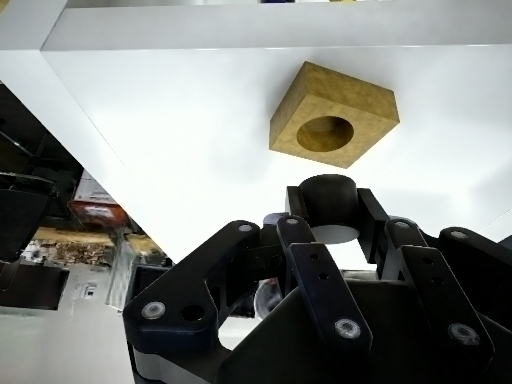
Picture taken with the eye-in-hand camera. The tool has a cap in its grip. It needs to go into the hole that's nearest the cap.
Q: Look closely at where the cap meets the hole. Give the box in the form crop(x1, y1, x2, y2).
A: crop(230, 60, 440, 270)
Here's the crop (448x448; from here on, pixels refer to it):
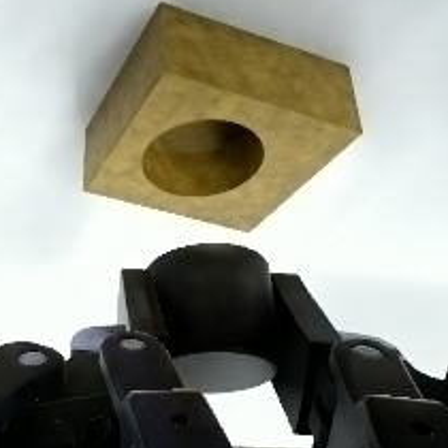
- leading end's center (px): [205, 273]
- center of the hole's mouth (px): [201, 161]
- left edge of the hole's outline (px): [140, 167]
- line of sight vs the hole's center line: 52°
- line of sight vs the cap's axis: 62°
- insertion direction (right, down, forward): [0.05, -0.88, 0.48]
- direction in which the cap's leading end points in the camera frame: [0.05, -0.89, 0.46]
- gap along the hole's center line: 30.9 mm
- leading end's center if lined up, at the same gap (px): [208, 263]
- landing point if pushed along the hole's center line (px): [199, 172]

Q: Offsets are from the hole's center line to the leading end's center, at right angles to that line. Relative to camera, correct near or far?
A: Near
